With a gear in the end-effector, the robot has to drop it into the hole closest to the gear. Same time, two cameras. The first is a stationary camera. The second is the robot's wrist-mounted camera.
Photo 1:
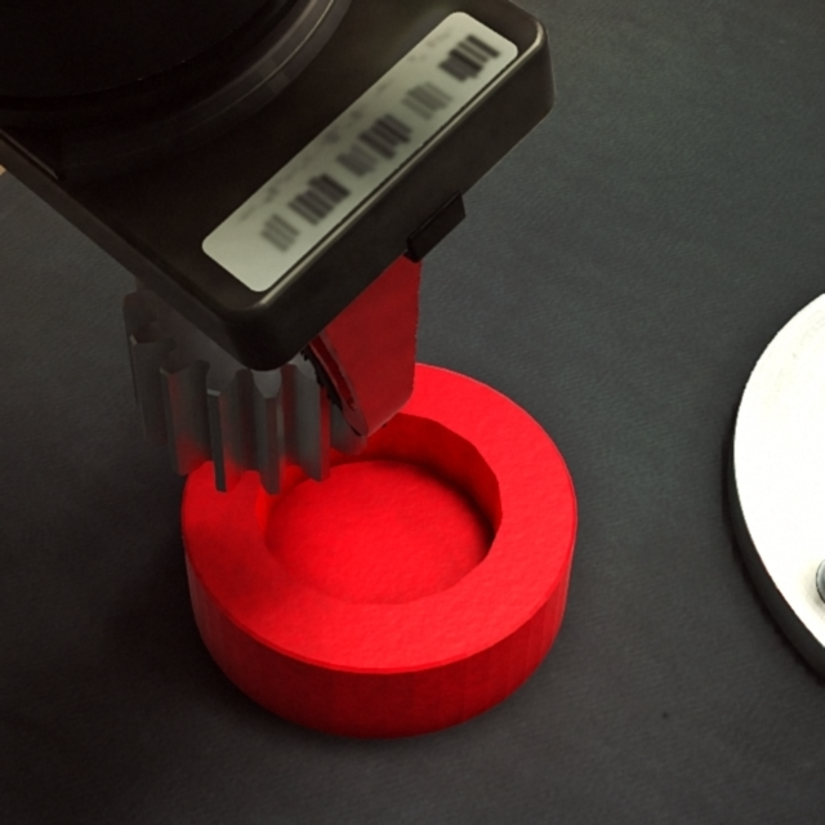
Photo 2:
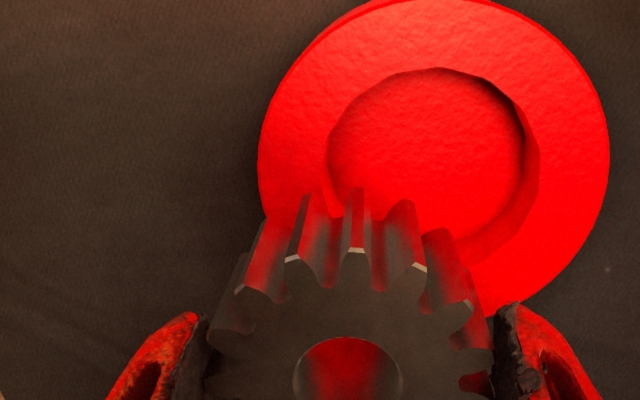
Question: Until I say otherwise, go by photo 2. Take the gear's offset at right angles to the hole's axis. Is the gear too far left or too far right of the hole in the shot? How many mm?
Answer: Left, 15.9 mm

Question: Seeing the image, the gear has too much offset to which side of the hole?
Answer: The left

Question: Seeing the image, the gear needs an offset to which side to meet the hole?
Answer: The right

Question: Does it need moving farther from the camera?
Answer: No.
